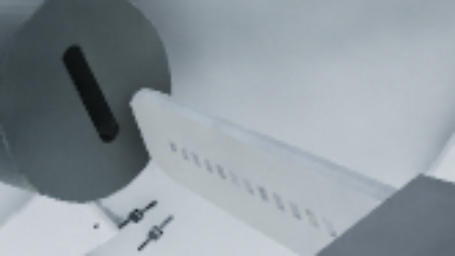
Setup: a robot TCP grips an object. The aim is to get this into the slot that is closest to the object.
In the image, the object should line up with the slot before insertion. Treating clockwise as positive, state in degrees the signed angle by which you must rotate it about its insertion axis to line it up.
-5°
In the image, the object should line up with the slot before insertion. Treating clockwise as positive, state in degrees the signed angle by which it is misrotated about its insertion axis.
+5°
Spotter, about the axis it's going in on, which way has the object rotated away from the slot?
Clockwise
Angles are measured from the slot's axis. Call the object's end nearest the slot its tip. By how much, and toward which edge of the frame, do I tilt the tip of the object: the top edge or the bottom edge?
8° toward the bottom edge
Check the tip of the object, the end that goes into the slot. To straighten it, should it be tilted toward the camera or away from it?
Toward the camera
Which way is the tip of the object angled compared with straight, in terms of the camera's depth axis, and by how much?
Away from the camera, 11°
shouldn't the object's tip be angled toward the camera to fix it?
yes
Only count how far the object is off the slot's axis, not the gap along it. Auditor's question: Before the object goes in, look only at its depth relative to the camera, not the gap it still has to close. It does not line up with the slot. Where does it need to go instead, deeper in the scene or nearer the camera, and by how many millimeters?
Nearer the camera, 13.9 mm
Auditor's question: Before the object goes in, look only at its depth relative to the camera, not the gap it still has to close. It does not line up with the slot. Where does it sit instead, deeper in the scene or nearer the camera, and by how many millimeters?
Deeper in the scene, 13.9 mm
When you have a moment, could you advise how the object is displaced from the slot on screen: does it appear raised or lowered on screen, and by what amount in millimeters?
Lowered, 4.6 mm
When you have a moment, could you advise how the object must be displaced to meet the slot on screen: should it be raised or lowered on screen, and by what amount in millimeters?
Raised, 4.6 mm
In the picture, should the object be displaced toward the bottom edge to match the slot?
No
